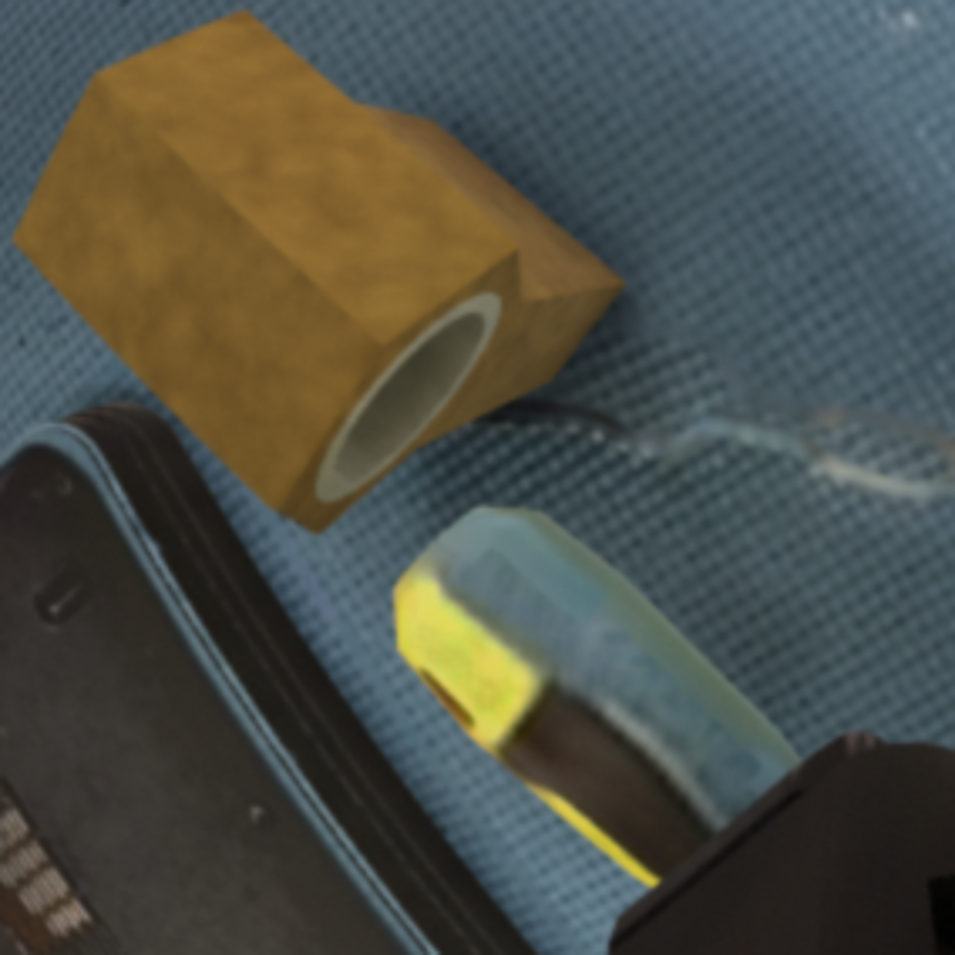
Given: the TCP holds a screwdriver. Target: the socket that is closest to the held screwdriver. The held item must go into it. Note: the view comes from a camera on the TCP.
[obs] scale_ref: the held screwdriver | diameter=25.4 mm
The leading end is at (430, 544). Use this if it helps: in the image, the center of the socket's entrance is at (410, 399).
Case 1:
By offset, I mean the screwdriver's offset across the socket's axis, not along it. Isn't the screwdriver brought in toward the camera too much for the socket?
Yes
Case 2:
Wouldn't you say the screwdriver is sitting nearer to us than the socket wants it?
Yes
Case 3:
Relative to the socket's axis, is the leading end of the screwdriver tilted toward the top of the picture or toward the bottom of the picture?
up
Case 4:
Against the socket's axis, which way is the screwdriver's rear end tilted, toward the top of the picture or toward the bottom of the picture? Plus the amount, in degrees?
down, 4°
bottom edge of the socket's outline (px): (335, 485)
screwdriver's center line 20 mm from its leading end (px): (558, 668)
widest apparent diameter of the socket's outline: 223 px
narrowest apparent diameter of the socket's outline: 56 px
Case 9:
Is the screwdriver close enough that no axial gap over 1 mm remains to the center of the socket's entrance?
no
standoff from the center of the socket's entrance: 14.1 mm
